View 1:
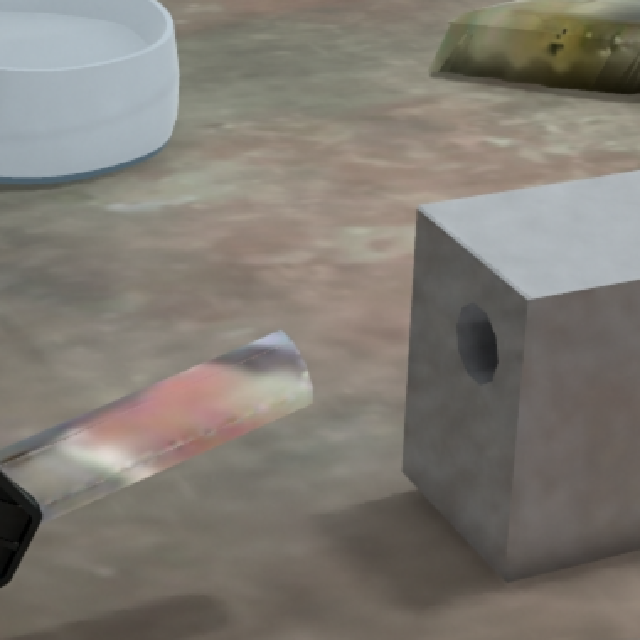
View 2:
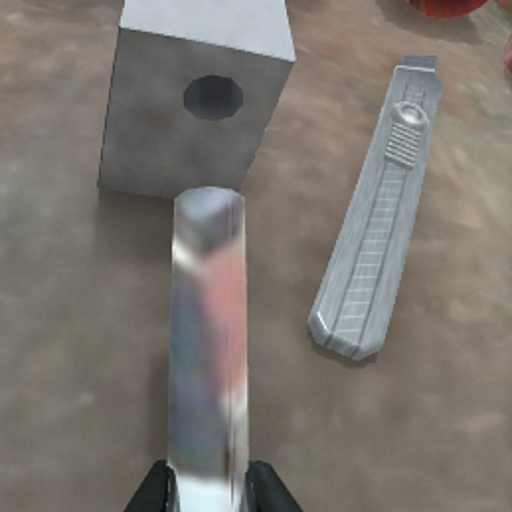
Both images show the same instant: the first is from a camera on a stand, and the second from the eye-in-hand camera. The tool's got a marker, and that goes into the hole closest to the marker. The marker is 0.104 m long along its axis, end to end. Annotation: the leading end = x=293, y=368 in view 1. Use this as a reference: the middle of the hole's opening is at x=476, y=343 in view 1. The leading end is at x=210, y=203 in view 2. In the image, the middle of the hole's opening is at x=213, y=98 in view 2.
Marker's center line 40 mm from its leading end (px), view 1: x=75, y=463
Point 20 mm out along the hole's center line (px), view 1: x=374, y=363
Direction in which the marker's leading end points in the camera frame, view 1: [0.86, -0.37, 0.35]
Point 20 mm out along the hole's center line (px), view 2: x=212, y=156
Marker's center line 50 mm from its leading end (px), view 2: x=208, y=464
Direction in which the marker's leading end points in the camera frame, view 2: [0.00, -0.92, 0.39]
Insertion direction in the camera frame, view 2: [0.00, -0.81, 0.59]
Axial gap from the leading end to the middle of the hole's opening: 34.7 mm
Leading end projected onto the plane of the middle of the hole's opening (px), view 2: x=211, y=93
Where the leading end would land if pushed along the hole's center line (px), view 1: x=474, y=333
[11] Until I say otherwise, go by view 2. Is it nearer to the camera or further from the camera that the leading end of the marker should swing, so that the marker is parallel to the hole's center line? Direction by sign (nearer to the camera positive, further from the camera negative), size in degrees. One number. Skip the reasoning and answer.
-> -13
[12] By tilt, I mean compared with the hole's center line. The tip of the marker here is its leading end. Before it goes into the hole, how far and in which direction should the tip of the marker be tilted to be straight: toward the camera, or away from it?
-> 13° away from the camera
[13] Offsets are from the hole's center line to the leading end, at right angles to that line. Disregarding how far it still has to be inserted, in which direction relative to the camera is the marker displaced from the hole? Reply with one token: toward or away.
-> toward
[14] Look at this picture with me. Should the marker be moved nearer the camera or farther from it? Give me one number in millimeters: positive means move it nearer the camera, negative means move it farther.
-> -1.7 mm
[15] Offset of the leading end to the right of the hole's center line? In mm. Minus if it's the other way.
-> -0.5
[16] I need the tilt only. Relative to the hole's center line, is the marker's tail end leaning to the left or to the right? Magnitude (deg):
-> 0°
